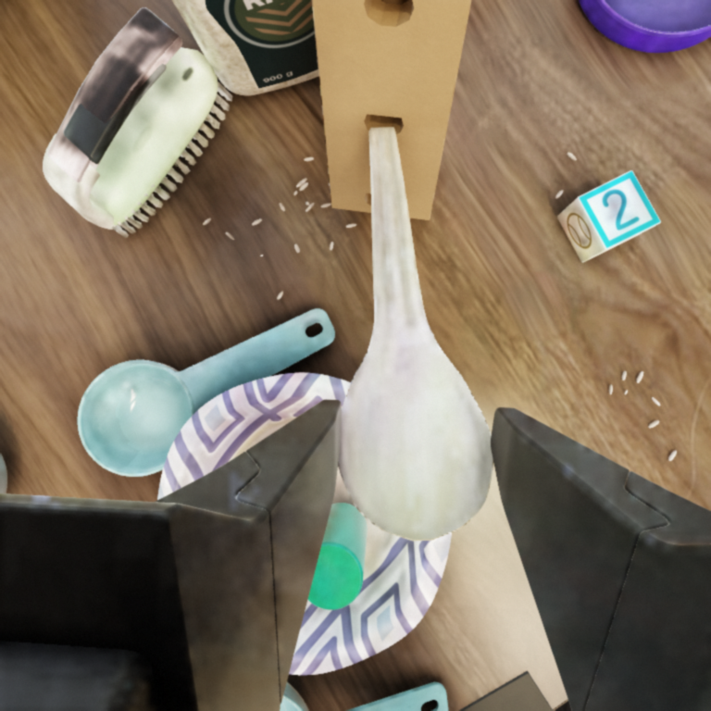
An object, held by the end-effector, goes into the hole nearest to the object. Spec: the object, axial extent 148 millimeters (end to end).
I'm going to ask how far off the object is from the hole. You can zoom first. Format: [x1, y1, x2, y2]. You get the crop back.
[320, 110, 460, 250]
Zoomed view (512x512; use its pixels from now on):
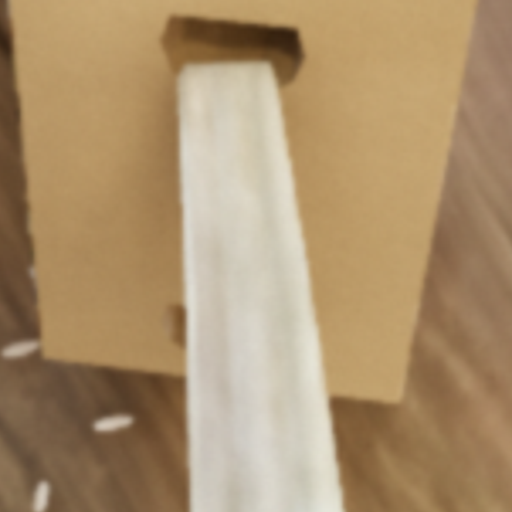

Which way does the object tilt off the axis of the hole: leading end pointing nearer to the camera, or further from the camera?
Further

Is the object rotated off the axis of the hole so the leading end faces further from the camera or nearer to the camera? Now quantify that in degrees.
Further, 9 degrees
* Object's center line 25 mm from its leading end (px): (242, 232)
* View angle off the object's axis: 33 degrees
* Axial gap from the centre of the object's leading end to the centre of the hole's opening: 0.0029 m
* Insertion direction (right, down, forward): [0.18, -0.90, 0.39]
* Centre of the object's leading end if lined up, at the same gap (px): (227, 78)

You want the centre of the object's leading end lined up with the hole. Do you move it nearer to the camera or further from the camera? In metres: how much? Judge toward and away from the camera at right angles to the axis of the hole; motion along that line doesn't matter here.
Further, 0.0001 m

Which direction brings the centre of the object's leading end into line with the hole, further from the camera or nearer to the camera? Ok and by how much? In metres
Further, 0.0001 m
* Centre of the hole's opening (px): (231, 58)
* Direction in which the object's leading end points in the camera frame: [-0.03, -0.85, 0.52]
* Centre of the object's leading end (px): (226, 77)

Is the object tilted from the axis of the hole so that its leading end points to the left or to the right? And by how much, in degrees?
Left, 11 degrees

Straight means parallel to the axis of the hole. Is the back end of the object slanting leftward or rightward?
It slants rightward.
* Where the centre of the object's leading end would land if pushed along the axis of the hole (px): (230, 58)
